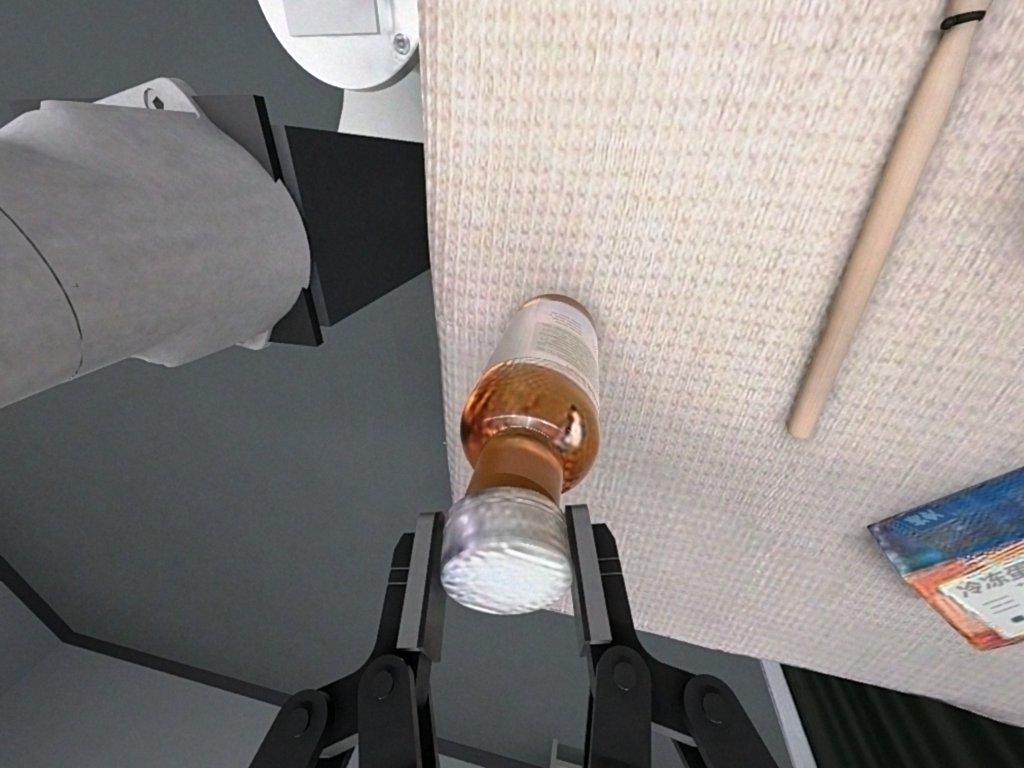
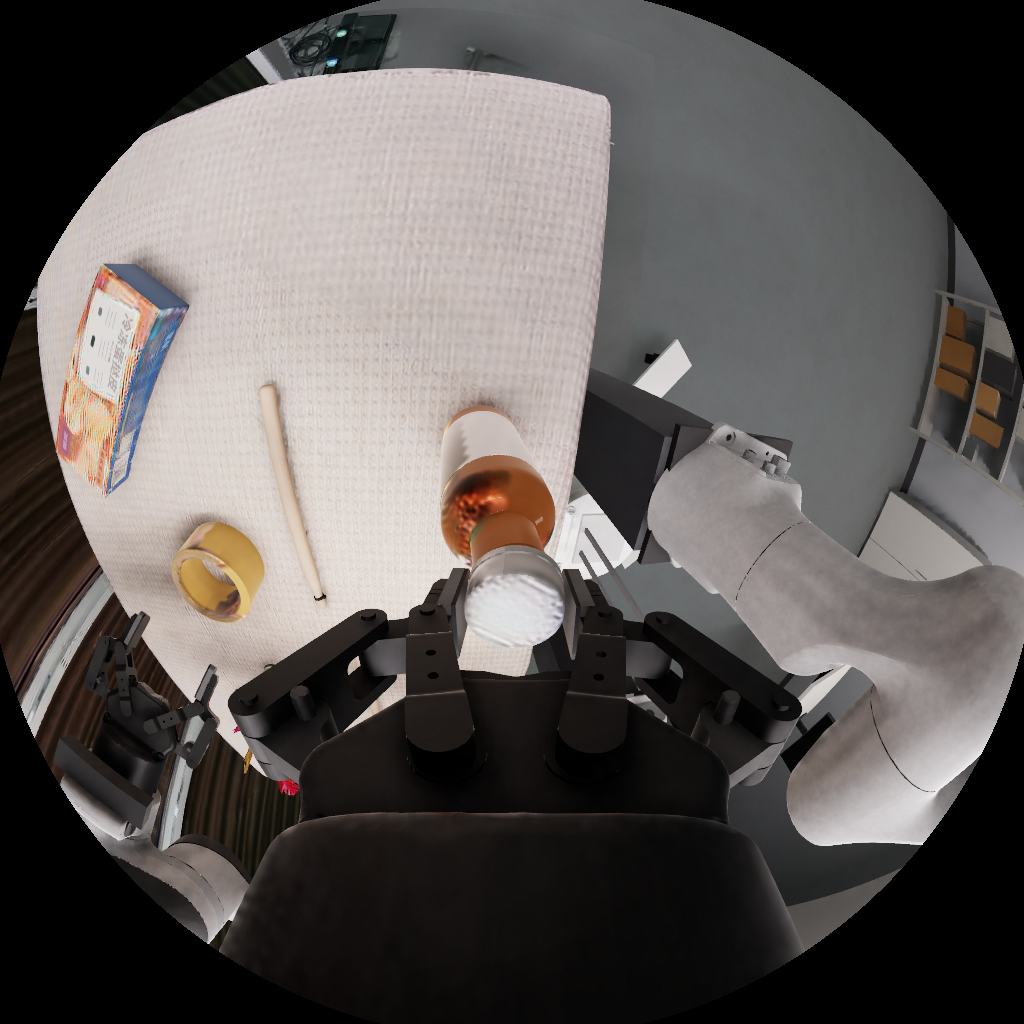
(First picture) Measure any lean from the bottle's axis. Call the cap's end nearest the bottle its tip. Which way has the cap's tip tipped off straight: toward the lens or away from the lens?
Toward the lens, by 2°.
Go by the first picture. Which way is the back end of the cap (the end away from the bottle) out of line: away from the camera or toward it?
Away from the camera
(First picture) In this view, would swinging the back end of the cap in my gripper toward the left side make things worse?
No
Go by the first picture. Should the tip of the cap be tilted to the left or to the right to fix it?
The tip should be tilted to the right.
